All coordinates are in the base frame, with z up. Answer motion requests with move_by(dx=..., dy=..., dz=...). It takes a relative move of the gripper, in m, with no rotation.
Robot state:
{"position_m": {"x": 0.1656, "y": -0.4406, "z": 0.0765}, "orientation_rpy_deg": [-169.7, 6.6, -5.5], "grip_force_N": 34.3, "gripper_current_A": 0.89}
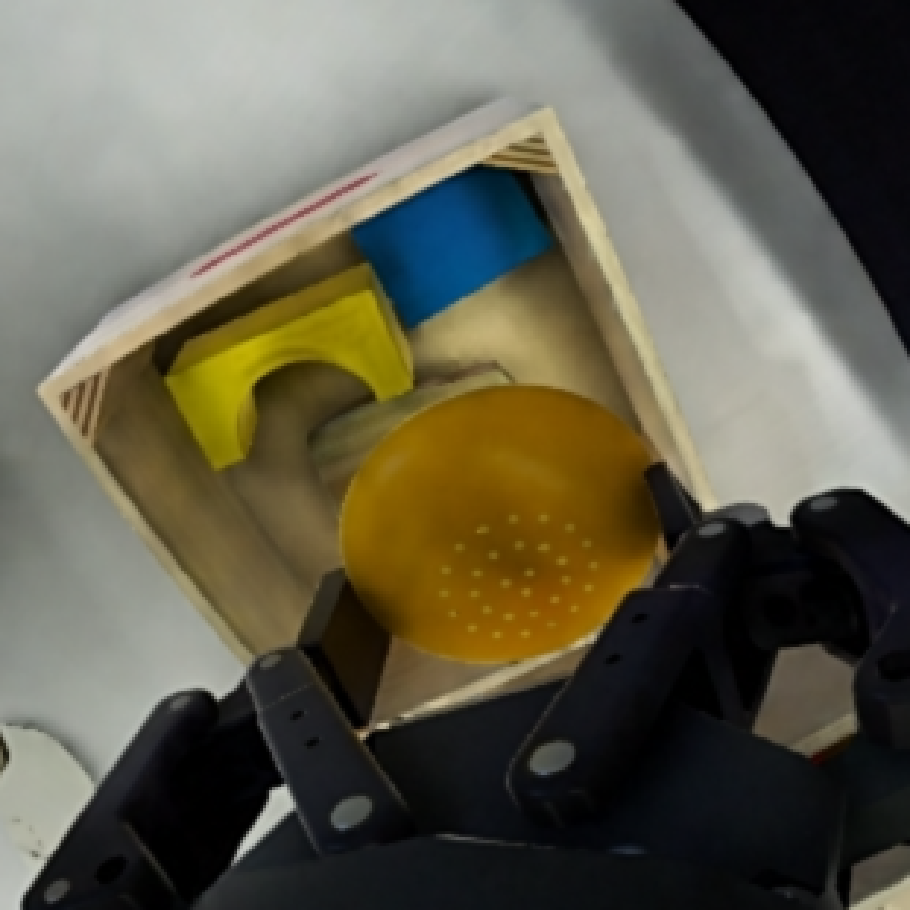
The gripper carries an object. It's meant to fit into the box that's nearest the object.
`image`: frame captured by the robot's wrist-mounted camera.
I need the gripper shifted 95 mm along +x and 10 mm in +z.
move_by(dx=0.0950, dy=0.0000, dz=0.0100)
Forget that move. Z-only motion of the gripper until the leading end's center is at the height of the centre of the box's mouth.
move_by(dx=0.0000, dy=0.0000, dz=-0.0150)
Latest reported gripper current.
0.89 A
